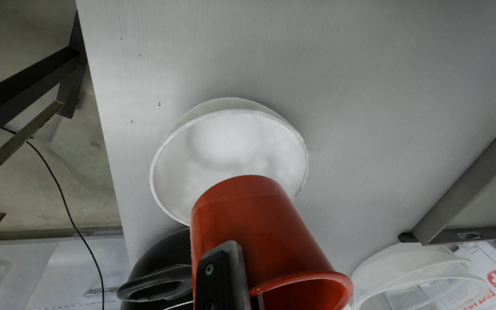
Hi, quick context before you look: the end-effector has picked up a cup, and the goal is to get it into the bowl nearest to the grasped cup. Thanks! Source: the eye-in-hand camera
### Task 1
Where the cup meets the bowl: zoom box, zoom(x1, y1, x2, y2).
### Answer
zoom(90, 10, 390, 310)
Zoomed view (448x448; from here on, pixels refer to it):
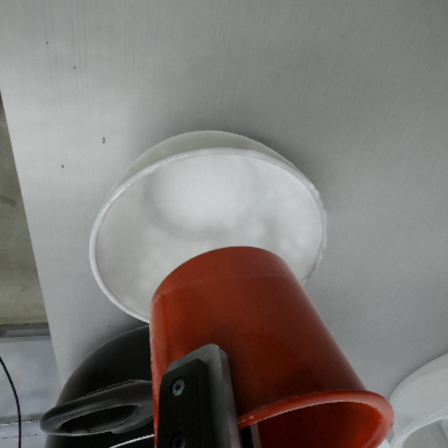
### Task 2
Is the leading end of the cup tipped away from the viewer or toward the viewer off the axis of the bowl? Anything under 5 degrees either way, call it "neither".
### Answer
neither
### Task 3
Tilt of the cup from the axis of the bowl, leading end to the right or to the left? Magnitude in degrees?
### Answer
5 degrees left
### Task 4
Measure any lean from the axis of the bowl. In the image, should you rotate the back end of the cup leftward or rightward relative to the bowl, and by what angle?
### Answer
Leftward, 5°
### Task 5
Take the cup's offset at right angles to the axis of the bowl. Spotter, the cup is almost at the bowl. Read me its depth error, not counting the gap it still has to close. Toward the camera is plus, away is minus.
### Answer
-13 mm
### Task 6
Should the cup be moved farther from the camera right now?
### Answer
No
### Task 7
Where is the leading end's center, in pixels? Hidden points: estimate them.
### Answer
(224, 300)
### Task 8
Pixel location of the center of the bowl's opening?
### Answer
(215, 257)
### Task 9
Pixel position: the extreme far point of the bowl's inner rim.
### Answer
(229, 324)
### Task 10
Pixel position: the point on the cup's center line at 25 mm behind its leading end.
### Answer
(236, 340)
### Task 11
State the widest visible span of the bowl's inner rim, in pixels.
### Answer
230
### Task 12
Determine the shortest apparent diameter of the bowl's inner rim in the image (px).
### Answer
169
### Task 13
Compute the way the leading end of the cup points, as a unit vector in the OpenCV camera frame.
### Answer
[-0.27, -0.56, 0.79]
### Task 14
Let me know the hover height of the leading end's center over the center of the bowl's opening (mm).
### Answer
20
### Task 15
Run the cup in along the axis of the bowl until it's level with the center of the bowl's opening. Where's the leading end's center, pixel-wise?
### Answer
(218, 274)
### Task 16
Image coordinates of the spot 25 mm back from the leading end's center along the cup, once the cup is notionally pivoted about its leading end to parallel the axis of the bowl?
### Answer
(232, 341)
